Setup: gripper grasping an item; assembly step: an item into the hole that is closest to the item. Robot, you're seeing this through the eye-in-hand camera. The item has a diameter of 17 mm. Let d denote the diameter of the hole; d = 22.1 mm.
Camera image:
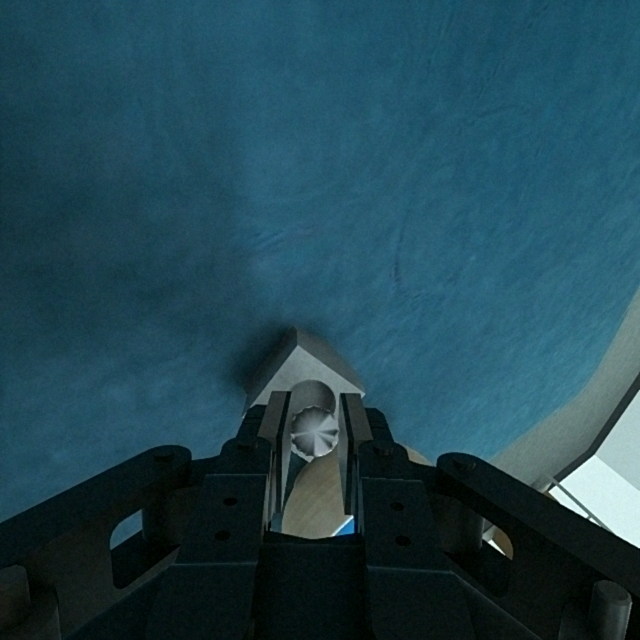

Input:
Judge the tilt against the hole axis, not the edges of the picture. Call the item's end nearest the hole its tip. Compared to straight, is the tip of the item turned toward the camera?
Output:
No
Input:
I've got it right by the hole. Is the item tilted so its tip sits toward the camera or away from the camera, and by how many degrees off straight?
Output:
Tip away from the camera, 25°
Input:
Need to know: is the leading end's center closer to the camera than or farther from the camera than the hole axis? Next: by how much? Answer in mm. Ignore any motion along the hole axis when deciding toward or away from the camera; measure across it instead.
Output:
closer, 5 mm
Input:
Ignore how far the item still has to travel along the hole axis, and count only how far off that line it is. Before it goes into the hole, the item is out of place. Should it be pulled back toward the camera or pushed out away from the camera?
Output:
Pushed out
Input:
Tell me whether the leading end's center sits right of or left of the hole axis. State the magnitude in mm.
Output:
right, 1 mm
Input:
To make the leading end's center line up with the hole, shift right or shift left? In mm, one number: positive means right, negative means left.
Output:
-1
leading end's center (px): (315, 430)
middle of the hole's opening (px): (310, 404)
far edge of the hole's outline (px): (312, 428)
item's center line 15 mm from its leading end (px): (314, 431)
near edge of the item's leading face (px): (312, 406)
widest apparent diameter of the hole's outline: 52 px
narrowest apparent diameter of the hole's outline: 48 px
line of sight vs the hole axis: 22 degrees
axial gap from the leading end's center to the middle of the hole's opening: 36 mm
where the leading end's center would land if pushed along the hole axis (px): (311, 393)
